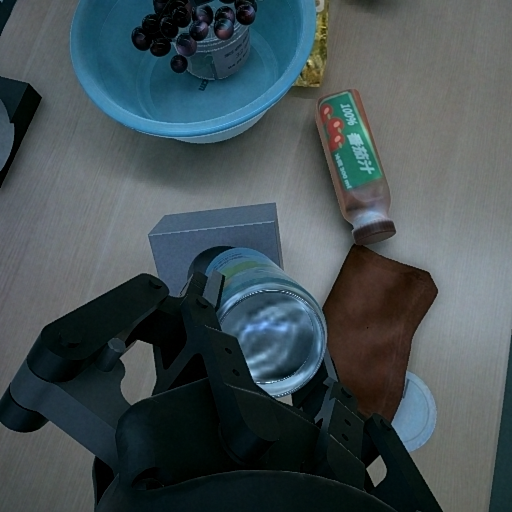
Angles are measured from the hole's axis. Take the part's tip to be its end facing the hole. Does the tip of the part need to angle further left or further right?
Further right
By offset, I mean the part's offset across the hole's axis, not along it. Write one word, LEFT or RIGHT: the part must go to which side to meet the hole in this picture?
LEFT
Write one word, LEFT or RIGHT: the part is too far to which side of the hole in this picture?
RIGHT
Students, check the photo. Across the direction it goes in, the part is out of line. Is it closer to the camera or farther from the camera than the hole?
Closer
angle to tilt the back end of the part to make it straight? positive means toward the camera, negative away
-18°
